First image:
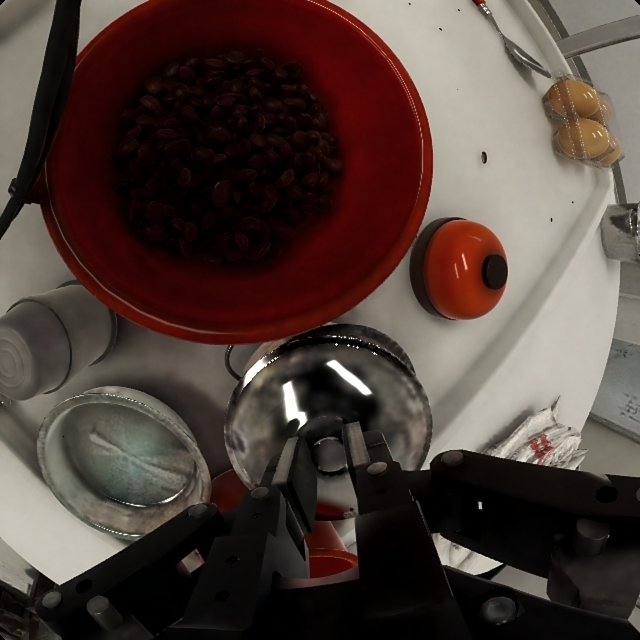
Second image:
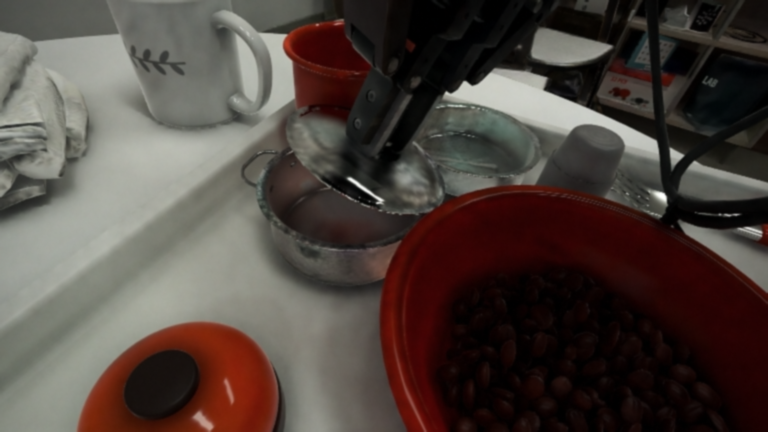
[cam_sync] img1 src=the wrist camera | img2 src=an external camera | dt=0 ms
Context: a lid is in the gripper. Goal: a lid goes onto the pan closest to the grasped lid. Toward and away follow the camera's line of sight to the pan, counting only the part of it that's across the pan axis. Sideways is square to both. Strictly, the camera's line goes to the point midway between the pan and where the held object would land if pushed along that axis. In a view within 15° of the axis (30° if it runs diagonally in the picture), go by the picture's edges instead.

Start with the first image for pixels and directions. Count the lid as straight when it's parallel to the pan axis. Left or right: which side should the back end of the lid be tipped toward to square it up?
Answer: Right

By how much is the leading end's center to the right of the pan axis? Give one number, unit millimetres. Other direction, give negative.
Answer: -8

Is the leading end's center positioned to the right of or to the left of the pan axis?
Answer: Left

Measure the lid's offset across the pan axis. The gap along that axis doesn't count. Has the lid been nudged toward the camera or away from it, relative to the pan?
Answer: Toward it

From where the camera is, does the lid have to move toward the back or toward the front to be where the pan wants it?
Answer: back

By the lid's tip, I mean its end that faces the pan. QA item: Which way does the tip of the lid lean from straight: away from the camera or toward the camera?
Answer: The tip leans 16° away from the camera.

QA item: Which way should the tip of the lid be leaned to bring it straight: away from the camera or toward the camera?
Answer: The tip should be leaned 16° toward the camera.
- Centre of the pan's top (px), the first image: (336, 423)
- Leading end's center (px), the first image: (329, 440)
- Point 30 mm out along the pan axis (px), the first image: (364, 455)
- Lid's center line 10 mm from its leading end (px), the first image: (330, 452)
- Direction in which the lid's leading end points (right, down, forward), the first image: [-0.01, -0.08, 1.00]
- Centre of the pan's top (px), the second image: (348, 183)
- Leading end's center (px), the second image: (370, 154)
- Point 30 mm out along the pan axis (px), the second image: (349, 136)
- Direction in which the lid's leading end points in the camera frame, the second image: [-0.42, 0.70, 0.58]
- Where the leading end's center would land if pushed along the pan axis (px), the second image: (368, 181)
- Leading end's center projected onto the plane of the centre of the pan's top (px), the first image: (315, 421)

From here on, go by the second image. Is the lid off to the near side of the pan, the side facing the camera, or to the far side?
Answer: far

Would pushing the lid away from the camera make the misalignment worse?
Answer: Yes
